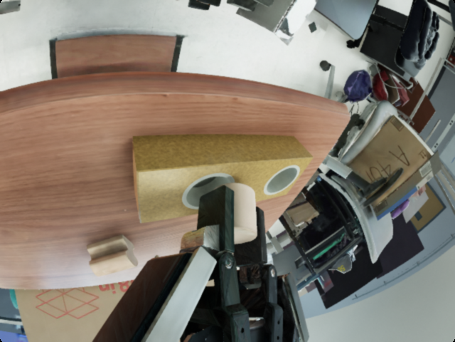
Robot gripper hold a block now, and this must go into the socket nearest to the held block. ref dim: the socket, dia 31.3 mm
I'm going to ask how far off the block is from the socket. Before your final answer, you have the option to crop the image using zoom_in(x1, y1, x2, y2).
zoom_in(160, 110, 290, 240)
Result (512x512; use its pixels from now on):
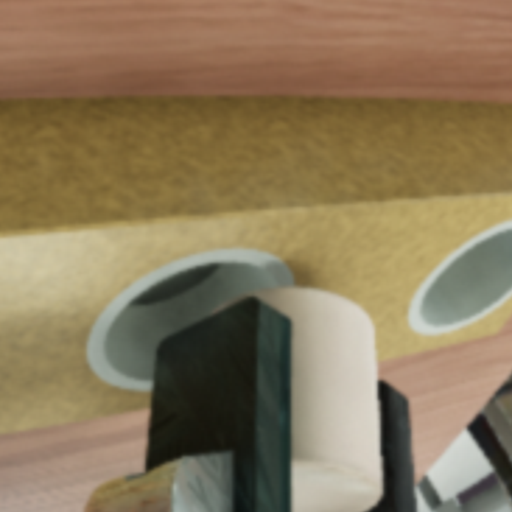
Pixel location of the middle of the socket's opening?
(194, 325)
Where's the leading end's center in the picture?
(288, 333)
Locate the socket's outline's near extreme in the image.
(164, 277)
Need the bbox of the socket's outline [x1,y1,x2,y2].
[104, 261, 279, 380]
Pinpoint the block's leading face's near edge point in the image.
(272, 284)
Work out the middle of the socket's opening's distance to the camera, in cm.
12.9 cm
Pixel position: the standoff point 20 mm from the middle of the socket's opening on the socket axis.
(240, 425)
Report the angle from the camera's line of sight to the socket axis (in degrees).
58°
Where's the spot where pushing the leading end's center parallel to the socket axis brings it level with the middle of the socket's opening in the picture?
(272, 304)
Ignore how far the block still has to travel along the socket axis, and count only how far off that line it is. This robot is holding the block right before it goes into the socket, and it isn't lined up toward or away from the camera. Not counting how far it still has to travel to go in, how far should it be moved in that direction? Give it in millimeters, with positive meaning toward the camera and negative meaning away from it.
+5 mm
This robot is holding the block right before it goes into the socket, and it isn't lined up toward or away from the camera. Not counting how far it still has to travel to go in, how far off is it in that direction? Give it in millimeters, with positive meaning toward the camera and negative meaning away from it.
-5 mm
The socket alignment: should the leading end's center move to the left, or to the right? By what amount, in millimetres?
left, 14 mm
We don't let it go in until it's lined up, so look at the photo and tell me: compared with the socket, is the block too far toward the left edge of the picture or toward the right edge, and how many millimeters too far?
Toward the right edge, 14 mm
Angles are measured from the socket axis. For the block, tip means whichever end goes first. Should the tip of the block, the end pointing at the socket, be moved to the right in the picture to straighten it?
No
